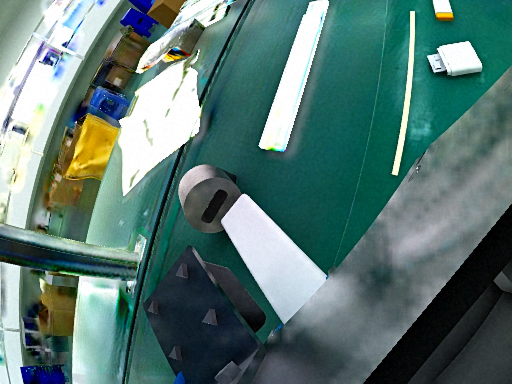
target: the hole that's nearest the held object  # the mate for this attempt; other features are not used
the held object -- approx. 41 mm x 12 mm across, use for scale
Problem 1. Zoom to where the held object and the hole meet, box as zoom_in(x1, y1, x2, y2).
zoom_in(170, 140, 320, 290)
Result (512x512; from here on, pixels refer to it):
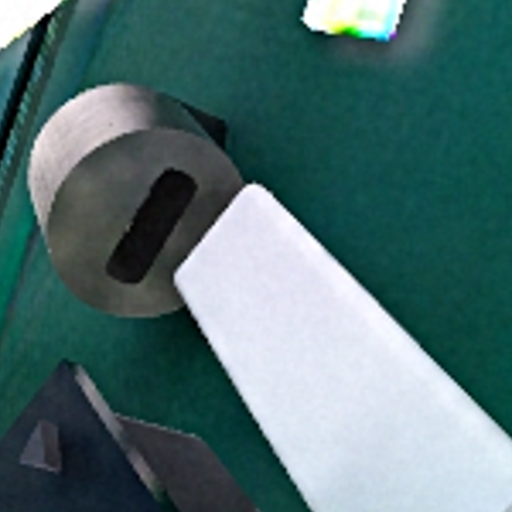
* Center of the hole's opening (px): (150, 228)
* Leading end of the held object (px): (223, 240)
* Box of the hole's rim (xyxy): [105, 169, 197, 283]
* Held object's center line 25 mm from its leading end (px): (250, 276)
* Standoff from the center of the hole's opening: 27.0 mm
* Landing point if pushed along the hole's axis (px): (198, 205)
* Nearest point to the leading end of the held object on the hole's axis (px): (172, 265)
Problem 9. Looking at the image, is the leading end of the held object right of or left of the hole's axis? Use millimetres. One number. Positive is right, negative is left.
16.9
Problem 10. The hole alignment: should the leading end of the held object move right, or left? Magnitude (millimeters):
16.9 mm left
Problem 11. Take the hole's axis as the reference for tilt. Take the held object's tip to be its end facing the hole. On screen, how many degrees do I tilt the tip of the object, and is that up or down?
2°, up
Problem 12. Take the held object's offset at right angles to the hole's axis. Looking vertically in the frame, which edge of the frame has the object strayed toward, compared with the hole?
The top edge
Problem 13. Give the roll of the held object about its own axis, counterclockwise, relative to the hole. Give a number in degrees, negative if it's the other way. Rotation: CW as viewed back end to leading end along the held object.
-8
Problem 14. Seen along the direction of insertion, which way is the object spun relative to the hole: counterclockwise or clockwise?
It's spun clockwise.
